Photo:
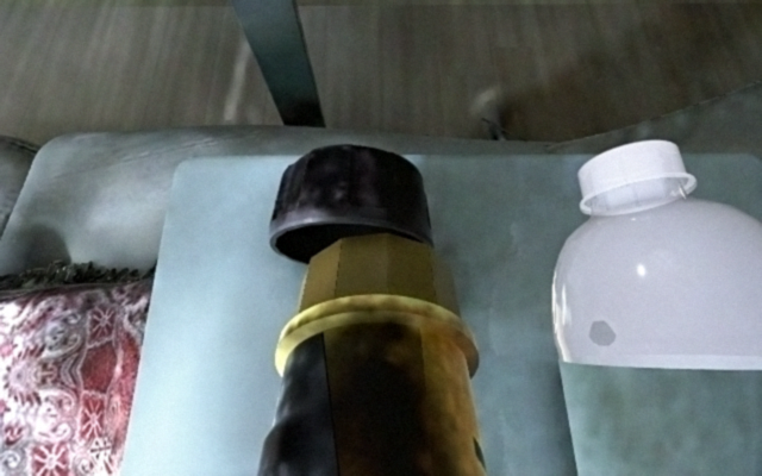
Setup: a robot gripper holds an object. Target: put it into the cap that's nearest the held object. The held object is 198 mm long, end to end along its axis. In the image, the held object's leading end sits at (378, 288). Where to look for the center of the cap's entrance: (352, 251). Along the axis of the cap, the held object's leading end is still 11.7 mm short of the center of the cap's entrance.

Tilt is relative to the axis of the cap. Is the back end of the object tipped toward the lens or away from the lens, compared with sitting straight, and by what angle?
Toward the lens, 28°
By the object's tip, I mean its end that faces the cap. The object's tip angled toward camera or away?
away
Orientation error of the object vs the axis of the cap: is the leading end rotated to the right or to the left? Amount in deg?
1° right
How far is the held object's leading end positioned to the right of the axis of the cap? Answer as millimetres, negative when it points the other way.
8.5
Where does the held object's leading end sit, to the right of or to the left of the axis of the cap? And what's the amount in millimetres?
8.5 mm right
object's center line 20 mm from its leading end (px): (377, 348)
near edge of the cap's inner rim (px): (349, 223)
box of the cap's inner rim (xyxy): [275, 224, 426, 270]
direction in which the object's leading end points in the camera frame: [0.00, -0.67, 0.74]
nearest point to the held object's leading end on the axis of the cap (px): (350, 287)
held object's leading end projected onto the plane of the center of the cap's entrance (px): (378, 252)
